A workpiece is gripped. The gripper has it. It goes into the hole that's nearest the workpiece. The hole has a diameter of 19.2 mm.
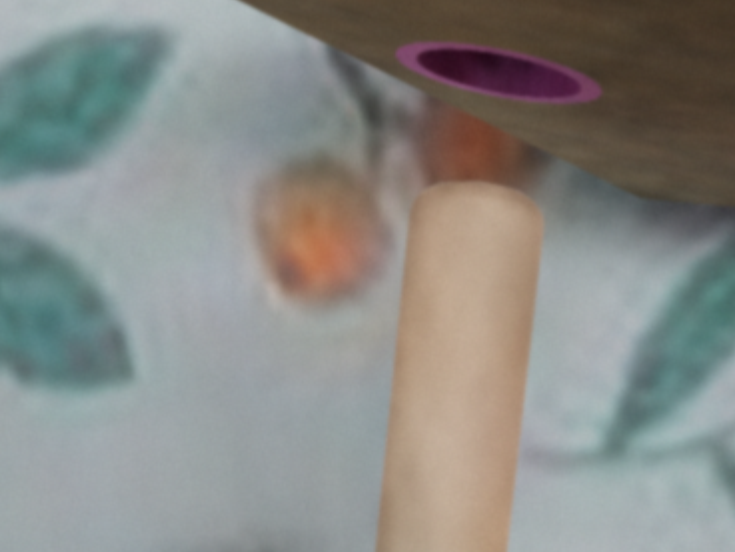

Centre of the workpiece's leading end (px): (480, 181)
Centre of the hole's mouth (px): (498, 74)
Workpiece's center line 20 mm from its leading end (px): (461, 359)
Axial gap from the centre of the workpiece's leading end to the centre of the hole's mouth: 13 mm
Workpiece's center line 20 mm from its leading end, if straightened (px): (448, 357)
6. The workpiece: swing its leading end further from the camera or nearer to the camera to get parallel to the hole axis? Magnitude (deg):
1 degree further
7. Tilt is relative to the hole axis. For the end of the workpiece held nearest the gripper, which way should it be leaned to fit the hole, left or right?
left
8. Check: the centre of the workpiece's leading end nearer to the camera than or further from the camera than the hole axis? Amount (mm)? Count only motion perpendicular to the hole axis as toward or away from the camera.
4 mm nearer
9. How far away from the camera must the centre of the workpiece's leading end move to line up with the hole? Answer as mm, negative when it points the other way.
4
